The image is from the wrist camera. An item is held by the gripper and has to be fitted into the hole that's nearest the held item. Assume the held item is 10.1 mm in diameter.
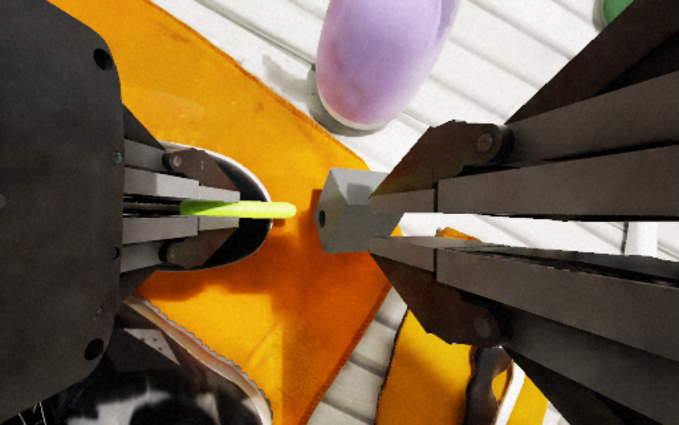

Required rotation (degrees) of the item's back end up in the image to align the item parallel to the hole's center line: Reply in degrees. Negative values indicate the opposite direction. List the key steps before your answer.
Leading end at (294, 210)
50 mm back along its center line: (209, 208)
If it were straight, that would be at (209, 209)
The difference has a component of 1.2 px up in the image
At about 1.77 px/mm, that's 1.2 / 1.77 = 0.7 mm
Its back end leans asin(0.7 / 50) = 1° that way, so its leading end points down in the image
So: -1

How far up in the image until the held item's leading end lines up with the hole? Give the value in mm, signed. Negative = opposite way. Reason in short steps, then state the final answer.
Leading end at (294, 210), hole at (322, 218)
Gap along the axis ≈ 20.6 mm
Pushed straight in, it lands at (324, 211)
Its miss has a component of 7.7 px up in the image
Scale that way ≈ 1.47 px/mm
Offset = 7.7 / 1.47 = 5.2 mm
So: -5.2
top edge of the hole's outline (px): (322, 209)
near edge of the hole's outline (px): (325, 219)
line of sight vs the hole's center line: 69 degrees
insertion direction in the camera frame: [0.91, 0.01, 0.42]
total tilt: 2 degrees
